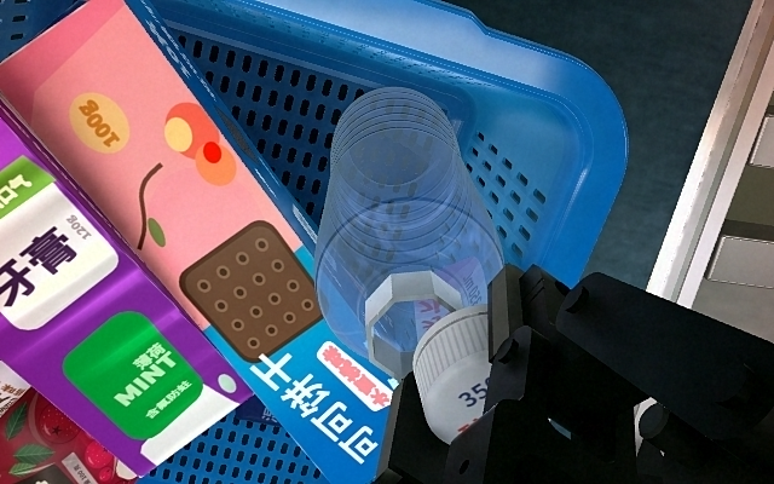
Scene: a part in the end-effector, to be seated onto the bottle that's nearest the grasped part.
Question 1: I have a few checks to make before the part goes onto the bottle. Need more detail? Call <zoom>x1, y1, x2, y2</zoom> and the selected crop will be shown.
<zoom>280, 124, 640, 484</zoom>
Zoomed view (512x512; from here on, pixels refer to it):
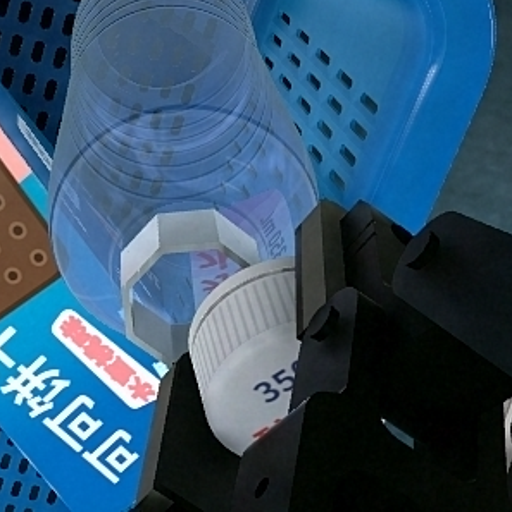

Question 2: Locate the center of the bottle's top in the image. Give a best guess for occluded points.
(194, 306)

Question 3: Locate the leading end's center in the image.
(282, 329)

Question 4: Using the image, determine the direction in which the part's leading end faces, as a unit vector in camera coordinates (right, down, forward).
[-0.13, -0.55, 0.82]

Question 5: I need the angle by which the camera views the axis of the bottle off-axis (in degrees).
31.2 degrees

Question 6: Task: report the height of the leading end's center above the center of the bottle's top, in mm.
8.3 mm

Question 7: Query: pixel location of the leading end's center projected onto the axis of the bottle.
(198, 331)

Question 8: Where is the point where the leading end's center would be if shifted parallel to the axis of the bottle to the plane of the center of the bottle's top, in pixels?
(275, 305)

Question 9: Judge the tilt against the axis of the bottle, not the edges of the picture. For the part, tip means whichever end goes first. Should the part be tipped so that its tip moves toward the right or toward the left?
Its tip should move toward the right.

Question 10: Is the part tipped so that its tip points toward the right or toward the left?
Its tip points toward the left.

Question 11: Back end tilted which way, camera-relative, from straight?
Away from the camera.

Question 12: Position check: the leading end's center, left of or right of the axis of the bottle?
right

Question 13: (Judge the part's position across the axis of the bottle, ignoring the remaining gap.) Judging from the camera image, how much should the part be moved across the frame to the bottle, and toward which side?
14.4 mm toward the left

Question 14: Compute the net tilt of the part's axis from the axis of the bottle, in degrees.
11.9 degrees
